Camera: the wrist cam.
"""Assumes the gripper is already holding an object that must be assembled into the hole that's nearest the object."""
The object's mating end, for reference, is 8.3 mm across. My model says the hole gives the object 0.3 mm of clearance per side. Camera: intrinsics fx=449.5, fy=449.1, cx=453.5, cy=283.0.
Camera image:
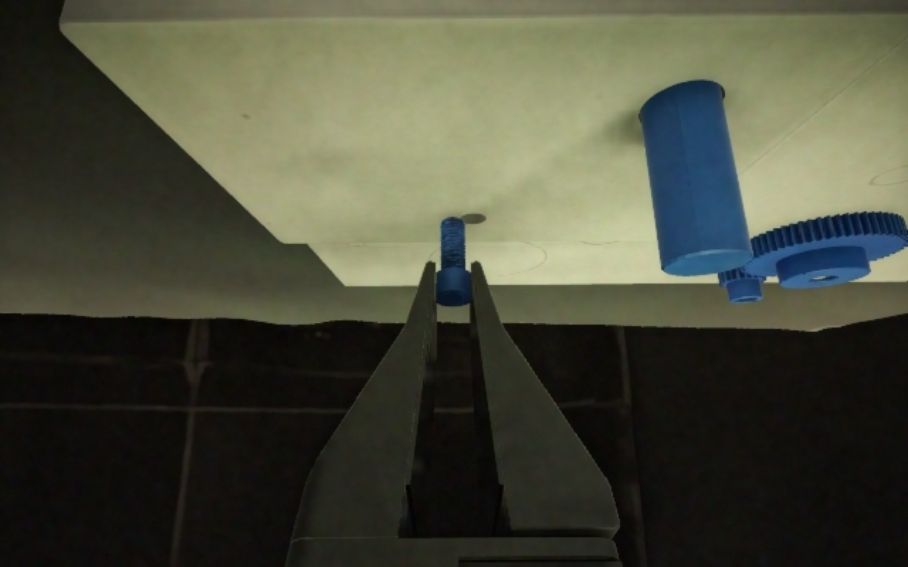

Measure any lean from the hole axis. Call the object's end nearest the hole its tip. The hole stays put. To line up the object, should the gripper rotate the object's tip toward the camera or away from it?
Rotate the tip 12° toward the camera.
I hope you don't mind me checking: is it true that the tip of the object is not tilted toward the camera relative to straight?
Yes
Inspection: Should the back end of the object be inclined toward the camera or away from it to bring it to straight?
The back end should be inclined 12° away from the camera.
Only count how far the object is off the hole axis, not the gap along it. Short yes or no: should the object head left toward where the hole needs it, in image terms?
No
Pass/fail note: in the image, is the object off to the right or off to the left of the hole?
Off to the left
